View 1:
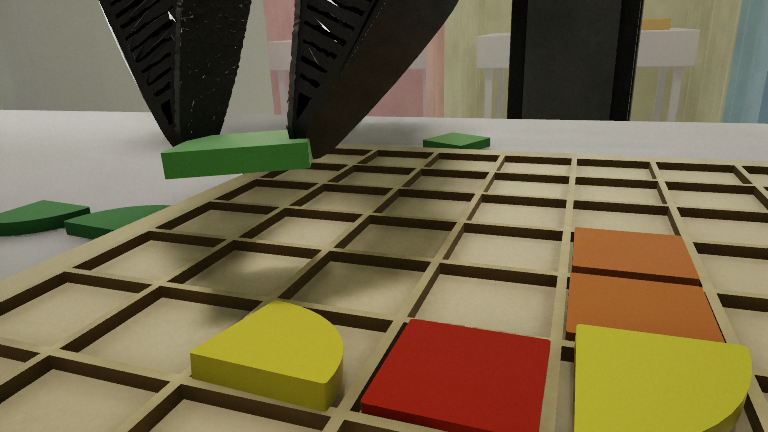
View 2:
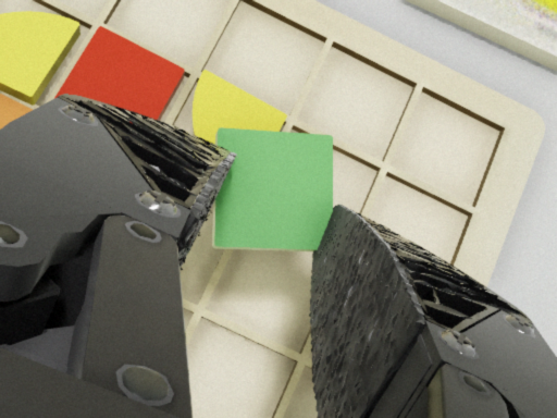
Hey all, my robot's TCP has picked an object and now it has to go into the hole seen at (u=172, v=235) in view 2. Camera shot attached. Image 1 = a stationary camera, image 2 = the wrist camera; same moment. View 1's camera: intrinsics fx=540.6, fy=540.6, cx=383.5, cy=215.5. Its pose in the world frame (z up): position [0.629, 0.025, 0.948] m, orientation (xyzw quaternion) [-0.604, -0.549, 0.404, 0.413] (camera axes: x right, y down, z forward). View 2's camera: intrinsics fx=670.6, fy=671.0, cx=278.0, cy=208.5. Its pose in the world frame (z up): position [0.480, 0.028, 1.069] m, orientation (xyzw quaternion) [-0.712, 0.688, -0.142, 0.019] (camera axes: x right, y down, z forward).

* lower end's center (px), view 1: [249, 162]
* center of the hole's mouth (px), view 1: [358, 278]
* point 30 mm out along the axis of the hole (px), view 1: [352, 154]
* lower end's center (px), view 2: [271, 192]
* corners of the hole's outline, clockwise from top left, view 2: [148, 166], [243, 212], [197, 306], [98, 259]
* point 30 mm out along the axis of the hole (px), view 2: [176, 210]
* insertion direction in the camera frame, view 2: [-0.18, 0.22, 0.96]
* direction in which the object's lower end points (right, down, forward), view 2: [-0.20, 0.15, 0.97]
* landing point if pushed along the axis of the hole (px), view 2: [252, 220]
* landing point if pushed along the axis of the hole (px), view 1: [264, 294]
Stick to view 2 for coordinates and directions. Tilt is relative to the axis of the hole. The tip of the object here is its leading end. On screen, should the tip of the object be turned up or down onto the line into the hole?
down
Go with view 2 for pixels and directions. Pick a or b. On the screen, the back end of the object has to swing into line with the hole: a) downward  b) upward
b
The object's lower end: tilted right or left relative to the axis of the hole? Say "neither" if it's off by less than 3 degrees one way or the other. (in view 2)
neither
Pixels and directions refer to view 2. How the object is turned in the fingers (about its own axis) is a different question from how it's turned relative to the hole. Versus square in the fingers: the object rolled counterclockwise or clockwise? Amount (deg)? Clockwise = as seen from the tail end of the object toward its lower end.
counterclockwise, 23 degrees
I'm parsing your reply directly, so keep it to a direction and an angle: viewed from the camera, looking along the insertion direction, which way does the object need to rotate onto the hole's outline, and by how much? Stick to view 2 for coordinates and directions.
clockwise 24°
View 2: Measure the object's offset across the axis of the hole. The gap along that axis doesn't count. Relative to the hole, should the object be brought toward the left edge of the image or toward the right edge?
It should be brought toward the left edge.
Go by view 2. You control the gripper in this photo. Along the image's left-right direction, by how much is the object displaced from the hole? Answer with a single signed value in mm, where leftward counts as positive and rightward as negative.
-21.4 mm
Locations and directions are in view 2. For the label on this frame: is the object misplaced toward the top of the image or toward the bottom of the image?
Top
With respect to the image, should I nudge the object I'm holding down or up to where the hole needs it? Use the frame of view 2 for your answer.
down
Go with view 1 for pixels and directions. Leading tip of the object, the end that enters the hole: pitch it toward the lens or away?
Away
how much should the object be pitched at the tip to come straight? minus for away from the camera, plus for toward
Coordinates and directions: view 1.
-4°
